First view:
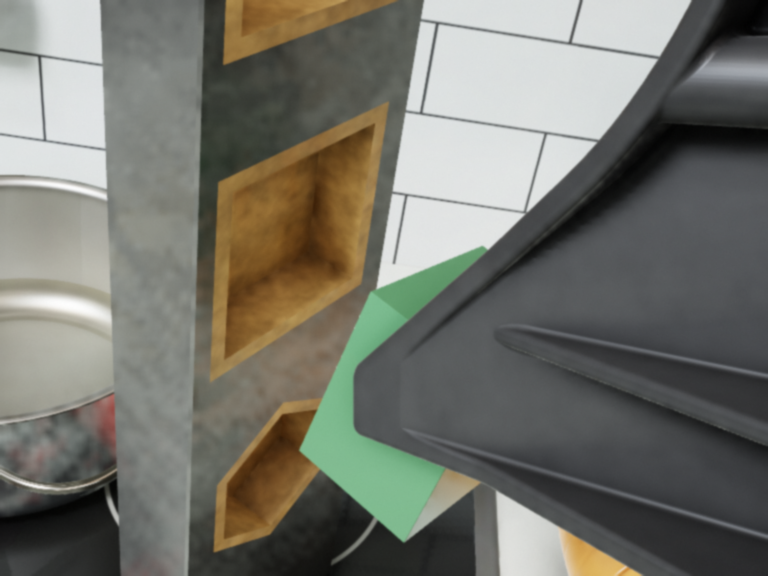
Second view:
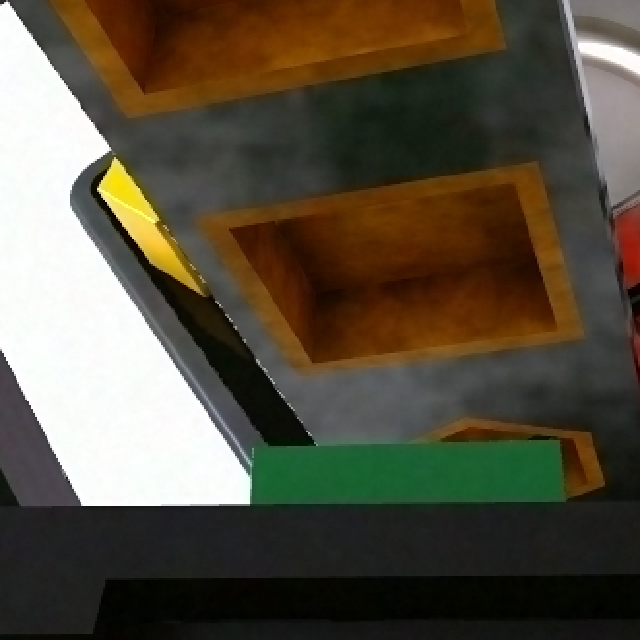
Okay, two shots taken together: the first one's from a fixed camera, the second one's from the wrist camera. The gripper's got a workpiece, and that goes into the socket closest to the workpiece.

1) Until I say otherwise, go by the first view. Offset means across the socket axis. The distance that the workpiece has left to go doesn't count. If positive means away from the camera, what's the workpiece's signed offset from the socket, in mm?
+4.9 mm
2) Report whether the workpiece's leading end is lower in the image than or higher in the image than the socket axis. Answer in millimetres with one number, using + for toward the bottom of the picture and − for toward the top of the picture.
7.9
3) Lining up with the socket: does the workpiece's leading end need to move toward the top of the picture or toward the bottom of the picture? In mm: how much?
7.9 mm up
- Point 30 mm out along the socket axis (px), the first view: [421, 312]
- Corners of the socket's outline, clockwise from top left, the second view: [228, 228], [514, 182], [558, 330], [313, 363]
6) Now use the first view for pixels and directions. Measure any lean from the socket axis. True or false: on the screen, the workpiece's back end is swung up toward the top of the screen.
False
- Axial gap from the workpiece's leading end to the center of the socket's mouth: 26.5 mm
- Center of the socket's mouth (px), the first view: [300, 240]
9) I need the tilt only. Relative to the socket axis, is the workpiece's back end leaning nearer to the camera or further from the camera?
Further
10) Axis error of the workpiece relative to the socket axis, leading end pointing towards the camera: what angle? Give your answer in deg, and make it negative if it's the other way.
4
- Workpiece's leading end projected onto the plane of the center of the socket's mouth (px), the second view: [405, 315]
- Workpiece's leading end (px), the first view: [393, 344]
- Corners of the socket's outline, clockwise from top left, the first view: [232, 192], [375, 122], [352, 277], [224, 360]
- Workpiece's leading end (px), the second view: [409, 486]
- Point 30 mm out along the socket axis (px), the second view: [406, 482]
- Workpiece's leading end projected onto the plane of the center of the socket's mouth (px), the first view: [290, 280]
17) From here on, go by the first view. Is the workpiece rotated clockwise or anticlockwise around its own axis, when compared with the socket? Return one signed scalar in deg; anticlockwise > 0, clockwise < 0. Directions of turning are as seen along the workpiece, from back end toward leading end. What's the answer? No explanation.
-12
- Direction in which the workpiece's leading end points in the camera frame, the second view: [-0.01, -0.82, 0.57]
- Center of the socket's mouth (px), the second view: [403, 282]
